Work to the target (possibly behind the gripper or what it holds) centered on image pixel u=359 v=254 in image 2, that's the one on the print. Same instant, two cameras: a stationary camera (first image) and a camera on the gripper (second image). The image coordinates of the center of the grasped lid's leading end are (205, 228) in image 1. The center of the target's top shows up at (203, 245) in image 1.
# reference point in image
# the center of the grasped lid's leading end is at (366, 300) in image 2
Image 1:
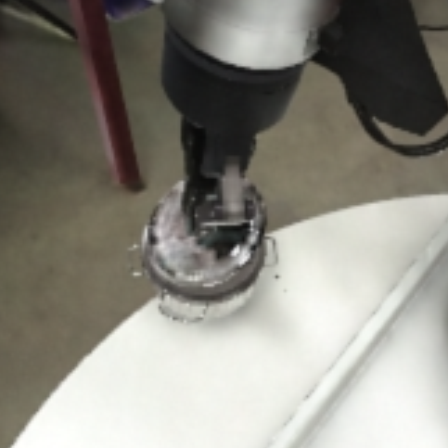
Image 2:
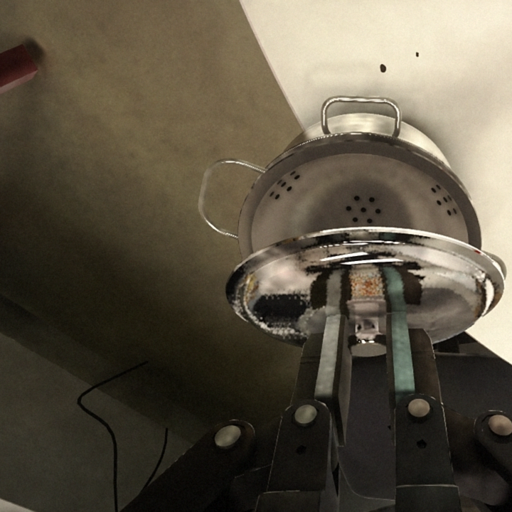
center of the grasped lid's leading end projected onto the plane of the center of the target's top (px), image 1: (206, 249)
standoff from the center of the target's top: 29 mm
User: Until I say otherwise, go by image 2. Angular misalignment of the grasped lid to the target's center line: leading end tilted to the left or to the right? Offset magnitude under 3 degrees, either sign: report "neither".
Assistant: left
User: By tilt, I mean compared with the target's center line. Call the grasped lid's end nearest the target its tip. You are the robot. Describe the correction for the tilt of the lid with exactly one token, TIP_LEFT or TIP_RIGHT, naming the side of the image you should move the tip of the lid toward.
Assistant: TIP_RIGHT
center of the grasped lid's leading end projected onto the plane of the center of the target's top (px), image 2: (369, 251)
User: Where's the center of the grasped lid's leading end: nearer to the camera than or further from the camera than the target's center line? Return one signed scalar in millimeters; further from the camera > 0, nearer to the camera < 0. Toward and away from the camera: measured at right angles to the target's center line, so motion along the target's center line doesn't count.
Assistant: -2
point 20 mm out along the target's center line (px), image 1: (202, 230)
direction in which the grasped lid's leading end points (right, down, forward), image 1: [0.30, 0.30, 0.90]
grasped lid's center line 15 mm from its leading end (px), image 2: (367, 340)
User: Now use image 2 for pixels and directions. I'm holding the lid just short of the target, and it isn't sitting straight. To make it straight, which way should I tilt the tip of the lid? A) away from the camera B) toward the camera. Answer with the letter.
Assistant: A
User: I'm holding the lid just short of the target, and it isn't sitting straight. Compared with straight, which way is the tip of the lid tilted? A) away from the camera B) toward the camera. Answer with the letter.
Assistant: B
